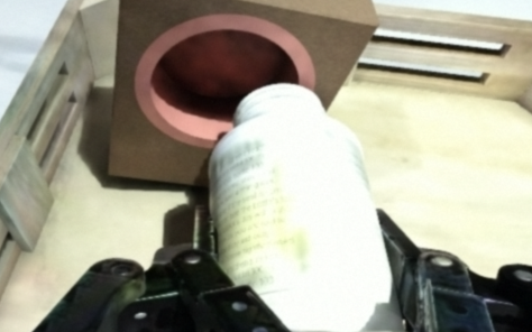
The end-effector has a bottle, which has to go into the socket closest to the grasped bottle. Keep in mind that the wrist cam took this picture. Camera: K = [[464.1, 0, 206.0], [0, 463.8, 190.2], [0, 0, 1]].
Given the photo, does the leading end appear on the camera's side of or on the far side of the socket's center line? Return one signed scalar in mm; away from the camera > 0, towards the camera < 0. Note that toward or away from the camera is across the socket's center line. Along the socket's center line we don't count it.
14
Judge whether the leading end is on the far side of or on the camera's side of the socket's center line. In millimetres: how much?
far side, 14 mm
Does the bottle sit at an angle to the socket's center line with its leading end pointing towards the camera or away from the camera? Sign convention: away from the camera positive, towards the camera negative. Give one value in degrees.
0
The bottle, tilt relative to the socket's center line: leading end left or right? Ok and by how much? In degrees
0°
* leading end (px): (278, 114)
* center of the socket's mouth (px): (224, 92)
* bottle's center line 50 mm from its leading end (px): (291, 223)
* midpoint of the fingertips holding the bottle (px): (284, 228)
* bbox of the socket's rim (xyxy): [150, 29, 298, 140]
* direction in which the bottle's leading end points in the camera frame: [0.00, -0.83, 0.56]
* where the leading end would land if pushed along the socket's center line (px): (277, 112)
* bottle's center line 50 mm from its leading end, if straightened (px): (290, 222)
